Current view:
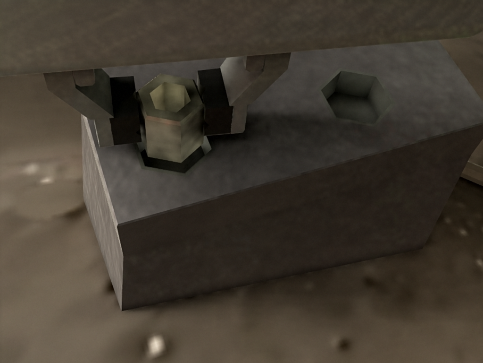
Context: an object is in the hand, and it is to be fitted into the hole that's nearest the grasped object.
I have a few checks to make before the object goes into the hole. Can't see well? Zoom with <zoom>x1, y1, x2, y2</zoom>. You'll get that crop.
<zoom>80, 60, 240, 220</zoom>
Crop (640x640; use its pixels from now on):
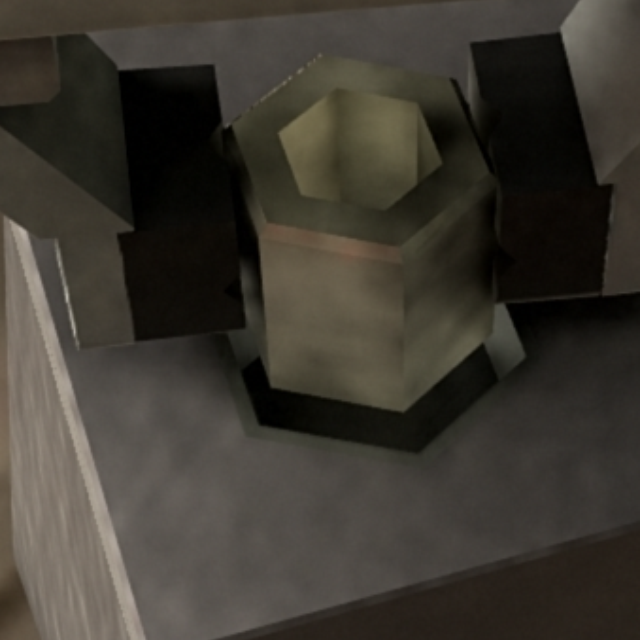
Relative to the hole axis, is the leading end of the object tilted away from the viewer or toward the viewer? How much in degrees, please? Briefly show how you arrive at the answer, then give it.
If it were straight, the object would be seen about 36° from end-on
It's seen about 37° from end-on
Its tail end leans 37 - 36 = 1° away from the viewer, so its leading end points toward the viewer
=> toward, 1 degree
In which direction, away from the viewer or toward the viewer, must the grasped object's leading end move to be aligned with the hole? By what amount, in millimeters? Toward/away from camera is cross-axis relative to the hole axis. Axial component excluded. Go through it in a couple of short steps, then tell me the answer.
Leading end at (364, 308), hole at (371, 328)
Gap along the axis ≈ 0.6 mm
Pushed straight in, it lands at (364, 312)
Its miss has a component of 16.7 px away from the viewer
Scale that way ≈ 8.94 px/mm
Offset = 16.7 / 8.94 = 1.9 mm
=> toward, 1.9 mm
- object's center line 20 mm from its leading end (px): (360, 164)
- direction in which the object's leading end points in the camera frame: [-0.09, 0.54, 0.83]
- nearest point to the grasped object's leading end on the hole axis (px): (371, 325)
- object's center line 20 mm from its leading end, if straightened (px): (359, 168)
